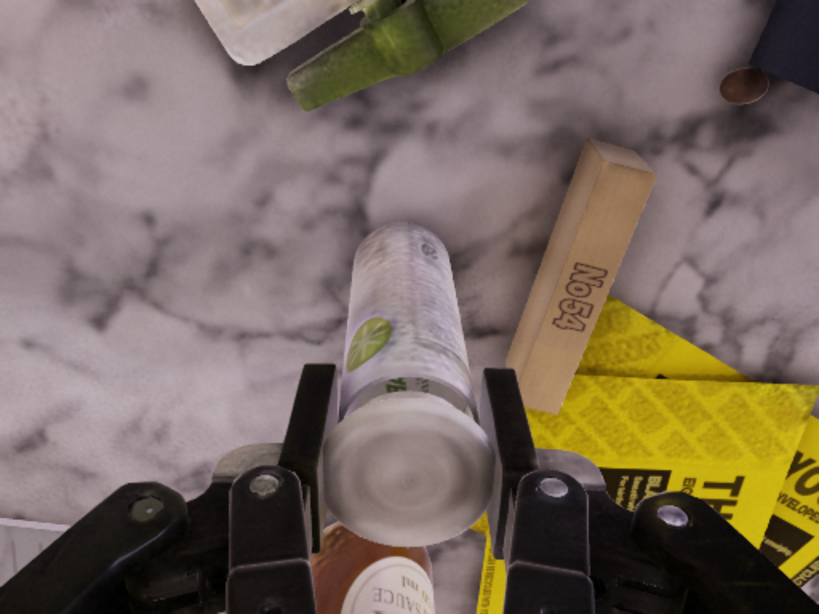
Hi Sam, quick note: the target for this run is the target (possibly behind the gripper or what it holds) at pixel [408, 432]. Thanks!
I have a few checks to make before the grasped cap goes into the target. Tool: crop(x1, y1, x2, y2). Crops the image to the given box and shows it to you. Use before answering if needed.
crop(290, 334, 570, 614)
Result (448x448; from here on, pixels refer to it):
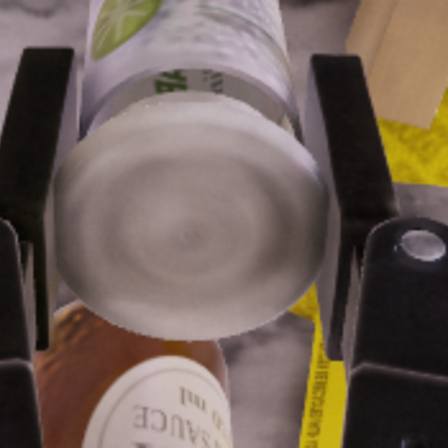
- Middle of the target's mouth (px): [190, 157]
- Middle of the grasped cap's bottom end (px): [189, 180]
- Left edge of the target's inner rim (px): [82, 161]
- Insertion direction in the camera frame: [-0.02, -0.47, 0.88]
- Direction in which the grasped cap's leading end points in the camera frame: [0.00, -0.45, 0.89]
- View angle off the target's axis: 38°
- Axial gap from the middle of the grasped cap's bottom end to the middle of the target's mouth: 2.7 mm
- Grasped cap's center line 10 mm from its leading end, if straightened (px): [190, 232]
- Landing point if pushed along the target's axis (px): [188, 167]
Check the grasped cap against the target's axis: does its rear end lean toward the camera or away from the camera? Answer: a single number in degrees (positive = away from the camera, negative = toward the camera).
-2
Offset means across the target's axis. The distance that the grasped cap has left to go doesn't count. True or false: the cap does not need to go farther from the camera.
True
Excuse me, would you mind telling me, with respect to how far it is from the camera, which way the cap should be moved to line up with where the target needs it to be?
Nearer the camera
